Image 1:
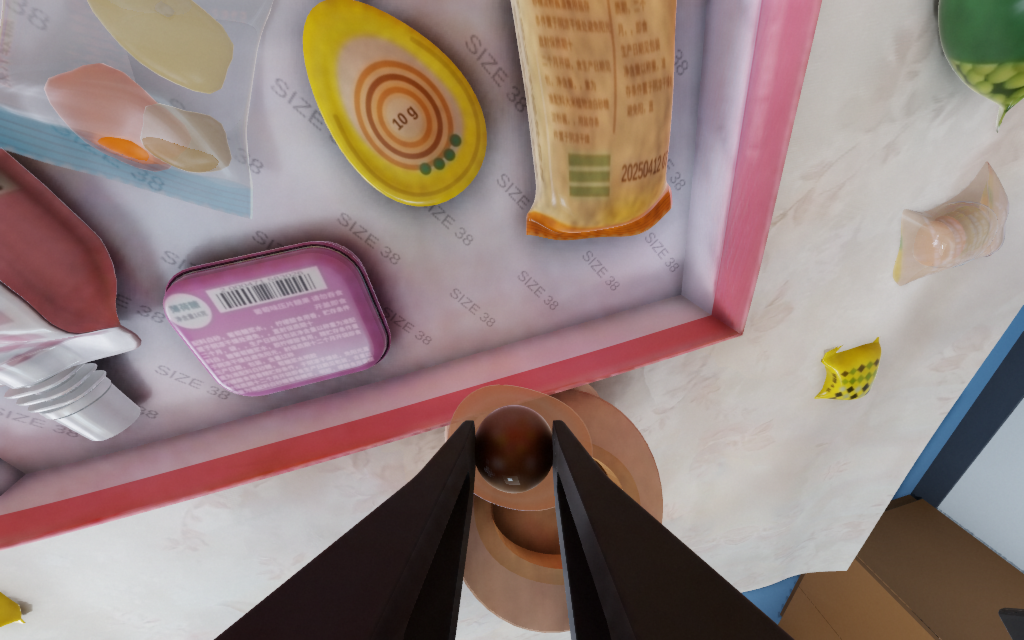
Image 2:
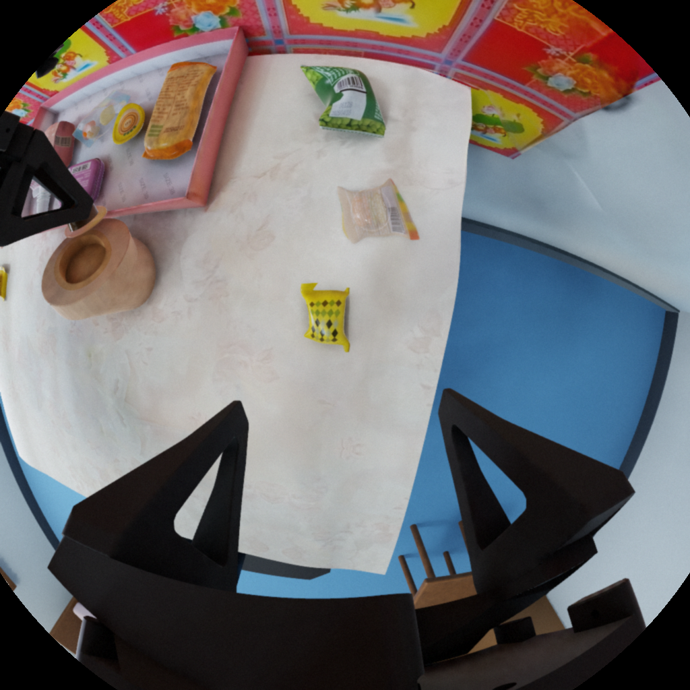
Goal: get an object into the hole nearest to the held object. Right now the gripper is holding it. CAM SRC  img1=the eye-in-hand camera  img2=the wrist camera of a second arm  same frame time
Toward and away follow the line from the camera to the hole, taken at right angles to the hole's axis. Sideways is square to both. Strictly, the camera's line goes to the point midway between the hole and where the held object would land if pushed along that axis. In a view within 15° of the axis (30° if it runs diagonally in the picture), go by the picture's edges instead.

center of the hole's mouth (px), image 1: [560, 503]
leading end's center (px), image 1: [519, 442]
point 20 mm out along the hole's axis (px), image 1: [580, 525]
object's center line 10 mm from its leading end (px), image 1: [519, 444]
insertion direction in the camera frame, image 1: [-0.17, 0.18, 0.97]
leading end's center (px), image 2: [86, 220]
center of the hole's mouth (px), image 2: [82, 257]
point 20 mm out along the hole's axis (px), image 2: [70, 238]
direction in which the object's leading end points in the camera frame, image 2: [-0.08, 0.57, 0.82]
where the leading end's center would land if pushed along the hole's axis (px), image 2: [91, 230]
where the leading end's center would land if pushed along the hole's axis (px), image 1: [514, 437]

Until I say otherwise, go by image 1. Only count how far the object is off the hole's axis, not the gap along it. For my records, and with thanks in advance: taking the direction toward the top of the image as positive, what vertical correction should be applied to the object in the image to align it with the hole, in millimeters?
-23.6 mm

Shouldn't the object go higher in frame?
No

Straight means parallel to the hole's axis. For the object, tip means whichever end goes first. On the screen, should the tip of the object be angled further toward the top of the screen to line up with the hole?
Yes

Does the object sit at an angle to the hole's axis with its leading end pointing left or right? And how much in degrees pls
11 degrees right

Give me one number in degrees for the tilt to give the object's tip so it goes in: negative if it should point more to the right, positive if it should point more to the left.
+11°

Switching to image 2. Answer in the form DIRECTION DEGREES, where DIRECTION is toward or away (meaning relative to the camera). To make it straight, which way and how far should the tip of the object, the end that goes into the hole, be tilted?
away 13
